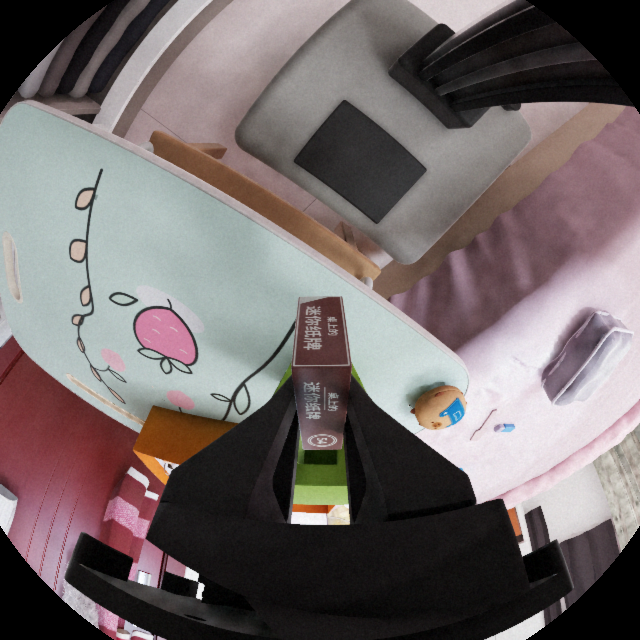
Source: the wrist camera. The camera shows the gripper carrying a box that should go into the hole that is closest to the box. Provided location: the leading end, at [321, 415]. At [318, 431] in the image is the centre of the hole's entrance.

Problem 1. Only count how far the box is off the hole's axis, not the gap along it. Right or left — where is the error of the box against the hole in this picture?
Right
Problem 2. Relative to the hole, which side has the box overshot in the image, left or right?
Right
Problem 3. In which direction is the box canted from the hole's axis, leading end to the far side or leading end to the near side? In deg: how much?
1° to the far side
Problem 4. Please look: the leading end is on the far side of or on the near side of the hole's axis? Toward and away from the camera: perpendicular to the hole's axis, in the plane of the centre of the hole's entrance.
near side
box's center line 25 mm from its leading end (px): [321, 387]
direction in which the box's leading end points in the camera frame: [0.01, 0.79, 0.61]
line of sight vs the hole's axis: 30°
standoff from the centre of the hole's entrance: 26 mm
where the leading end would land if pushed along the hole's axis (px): [322, 438]
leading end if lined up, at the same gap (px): [317, 408]
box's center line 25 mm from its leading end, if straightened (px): [320, 386]
